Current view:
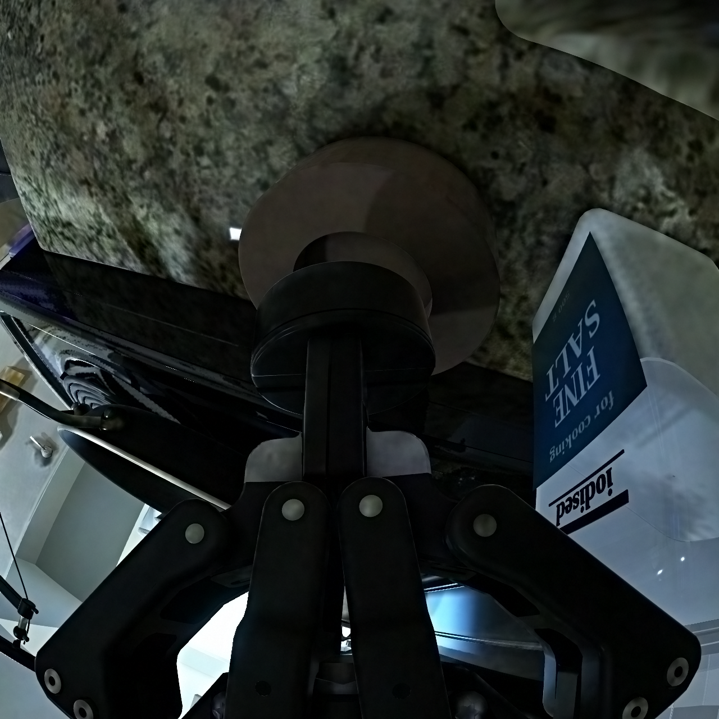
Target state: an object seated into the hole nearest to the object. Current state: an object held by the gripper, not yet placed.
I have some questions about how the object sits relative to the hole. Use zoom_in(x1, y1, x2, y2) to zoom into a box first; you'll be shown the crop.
zoom_in(190, 150, 500, 460)
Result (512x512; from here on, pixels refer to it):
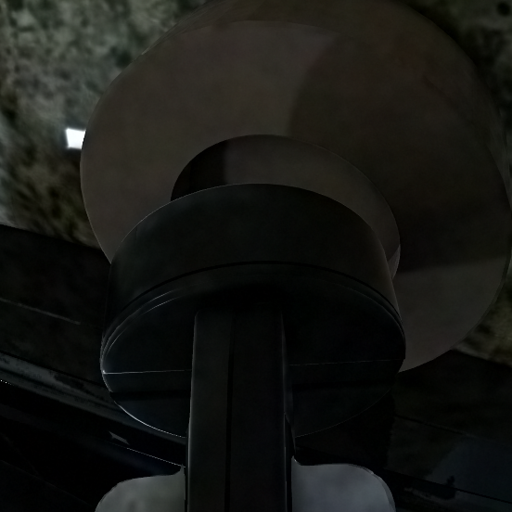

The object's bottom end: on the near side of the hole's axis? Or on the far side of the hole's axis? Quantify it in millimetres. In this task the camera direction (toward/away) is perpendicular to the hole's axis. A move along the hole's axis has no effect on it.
Near side, 7.1 mm

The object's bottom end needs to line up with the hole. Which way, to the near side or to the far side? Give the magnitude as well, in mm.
Far side, 7.1 mm

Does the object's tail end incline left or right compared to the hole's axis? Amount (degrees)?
Right, 21.1°

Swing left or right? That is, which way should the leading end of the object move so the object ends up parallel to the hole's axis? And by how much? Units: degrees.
Right, 21.1°

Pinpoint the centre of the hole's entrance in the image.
(280,239)

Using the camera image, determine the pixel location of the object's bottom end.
(248,286)

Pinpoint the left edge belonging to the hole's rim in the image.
(171,194)

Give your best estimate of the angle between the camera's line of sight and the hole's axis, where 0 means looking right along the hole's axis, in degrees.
42.4°

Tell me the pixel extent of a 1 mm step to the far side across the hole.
3.1

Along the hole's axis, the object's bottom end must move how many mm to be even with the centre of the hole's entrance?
24.2 mm

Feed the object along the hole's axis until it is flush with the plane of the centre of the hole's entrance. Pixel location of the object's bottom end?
(280,214)

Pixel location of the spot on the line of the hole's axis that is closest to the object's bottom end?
(250,312)

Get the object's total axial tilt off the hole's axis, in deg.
21.1°

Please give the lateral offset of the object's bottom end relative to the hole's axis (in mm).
7.5 mm
